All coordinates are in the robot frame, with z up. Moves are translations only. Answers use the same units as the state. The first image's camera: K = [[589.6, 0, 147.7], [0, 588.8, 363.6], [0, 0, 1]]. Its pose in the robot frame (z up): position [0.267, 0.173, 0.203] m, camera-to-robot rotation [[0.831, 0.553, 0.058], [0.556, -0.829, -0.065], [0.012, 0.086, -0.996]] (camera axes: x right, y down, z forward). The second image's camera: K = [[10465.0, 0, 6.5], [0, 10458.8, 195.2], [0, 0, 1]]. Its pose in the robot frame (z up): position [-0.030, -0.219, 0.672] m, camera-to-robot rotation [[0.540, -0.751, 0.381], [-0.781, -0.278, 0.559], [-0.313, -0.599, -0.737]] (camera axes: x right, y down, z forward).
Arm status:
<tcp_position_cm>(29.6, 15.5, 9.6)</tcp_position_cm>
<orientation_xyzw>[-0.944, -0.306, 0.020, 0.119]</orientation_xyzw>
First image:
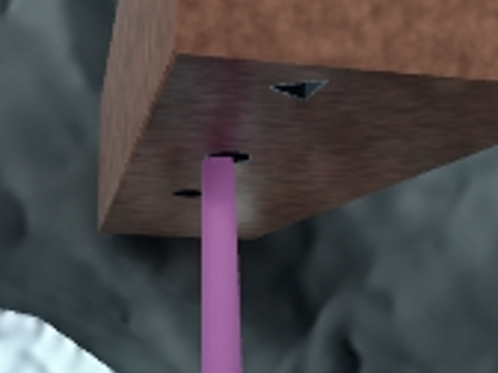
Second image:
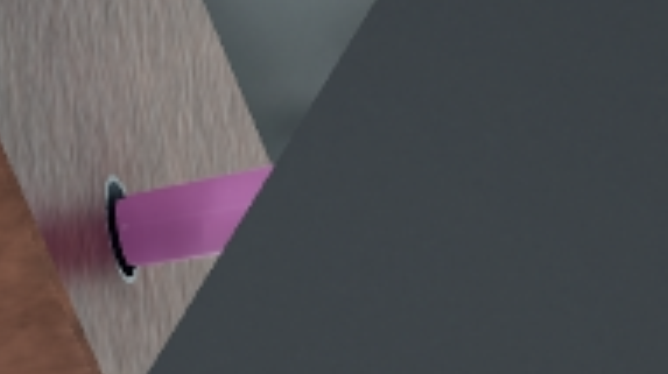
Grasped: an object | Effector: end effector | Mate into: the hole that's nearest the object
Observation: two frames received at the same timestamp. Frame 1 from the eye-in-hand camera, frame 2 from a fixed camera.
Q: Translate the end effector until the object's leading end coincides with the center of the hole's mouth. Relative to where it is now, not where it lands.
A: (0.1, 0.2, -0.2)
